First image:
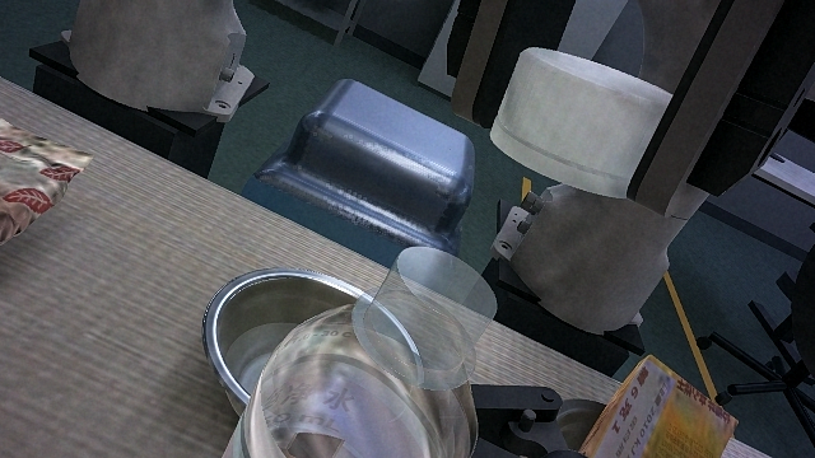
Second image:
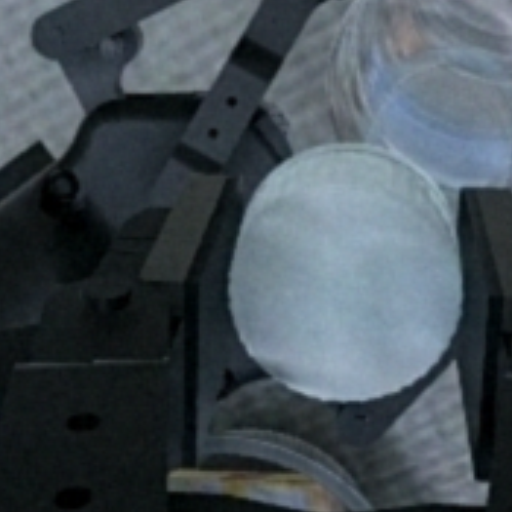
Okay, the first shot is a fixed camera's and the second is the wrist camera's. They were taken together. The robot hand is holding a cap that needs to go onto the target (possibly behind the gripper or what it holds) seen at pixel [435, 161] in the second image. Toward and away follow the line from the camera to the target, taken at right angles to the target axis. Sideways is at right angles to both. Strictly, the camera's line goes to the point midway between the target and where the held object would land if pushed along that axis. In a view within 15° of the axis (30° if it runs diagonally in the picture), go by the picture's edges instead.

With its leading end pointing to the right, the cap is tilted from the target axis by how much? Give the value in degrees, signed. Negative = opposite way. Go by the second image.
-7
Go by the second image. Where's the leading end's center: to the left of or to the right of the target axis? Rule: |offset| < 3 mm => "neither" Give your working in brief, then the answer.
Leading end at (348, 248), target at (435, 161)
Gap along the axis ≈ 37.5 mm
Pushed straight on, it lands at (390, 155)
Its miss has a component of 43.7 px to the left
Scale that way ≈ 5.9 px/mm
Offset = 43.7 / 5.9 = 7.4 mm
Answer: Left
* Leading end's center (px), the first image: (567, 160)
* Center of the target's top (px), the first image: (447, 282)
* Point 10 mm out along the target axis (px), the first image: (469, 247)
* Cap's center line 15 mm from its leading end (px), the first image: (602, 82)
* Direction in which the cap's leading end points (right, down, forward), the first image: [-0.28, 0.85, 0.44]
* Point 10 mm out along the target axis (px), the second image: (428, 183)
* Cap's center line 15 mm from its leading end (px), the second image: (343, 292)
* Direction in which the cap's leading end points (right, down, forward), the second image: [0.02, -0.21, 0.98]
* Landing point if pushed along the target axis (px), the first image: (472, 305)
